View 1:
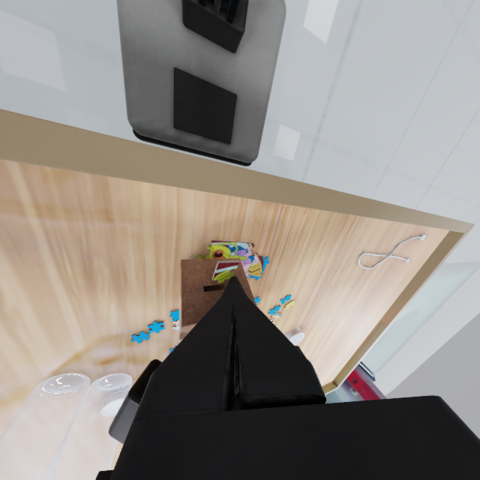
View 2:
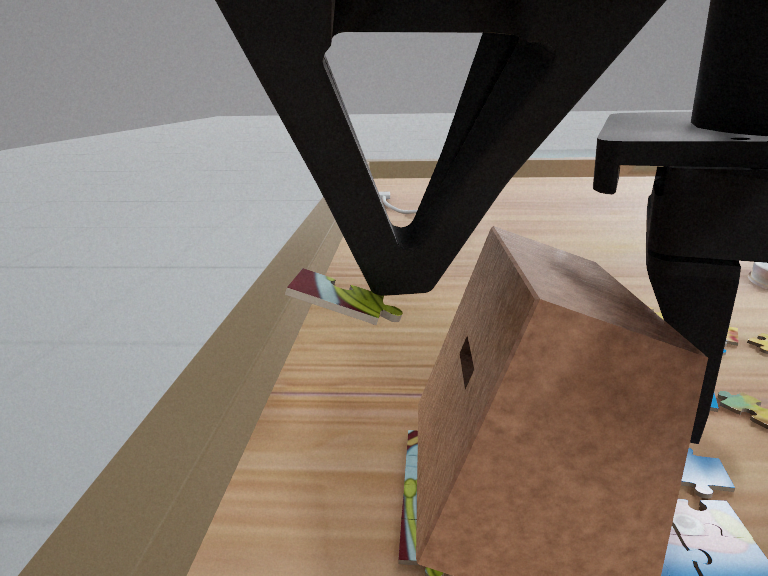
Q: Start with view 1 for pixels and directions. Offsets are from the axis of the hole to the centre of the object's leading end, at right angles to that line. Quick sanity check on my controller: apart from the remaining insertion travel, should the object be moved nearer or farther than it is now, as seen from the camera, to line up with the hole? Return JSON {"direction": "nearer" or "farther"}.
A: {"direction": "farther"}
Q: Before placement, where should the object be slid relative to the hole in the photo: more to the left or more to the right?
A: It should be slid more to the left.
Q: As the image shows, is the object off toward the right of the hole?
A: Yes
